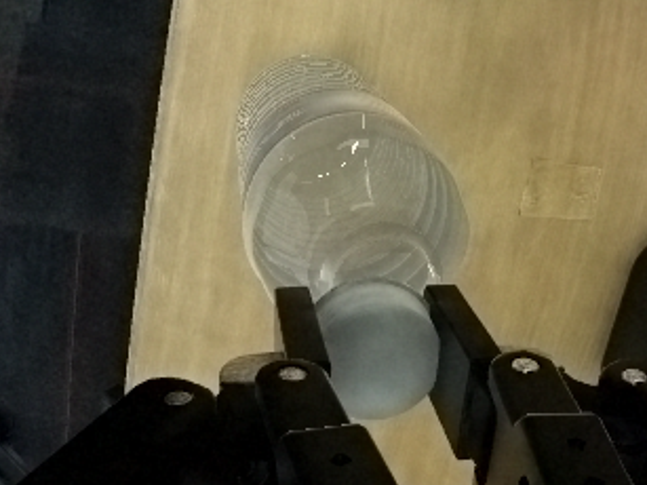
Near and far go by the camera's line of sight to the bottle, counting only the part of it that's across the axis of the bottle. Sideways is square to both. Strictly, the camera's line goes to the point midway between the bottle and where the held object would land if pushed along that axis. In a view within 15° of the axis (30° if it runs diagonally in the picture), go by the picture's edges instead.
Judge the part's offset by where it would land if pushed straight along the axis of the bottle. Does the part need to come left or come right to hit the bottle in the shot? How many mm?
Right, 7.4 mm
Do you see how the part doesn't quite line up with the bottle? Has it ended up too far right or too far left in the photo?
It's ended up too far left.
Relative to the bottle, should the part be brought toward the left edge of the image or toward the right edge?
It should be brought toward the right edge.
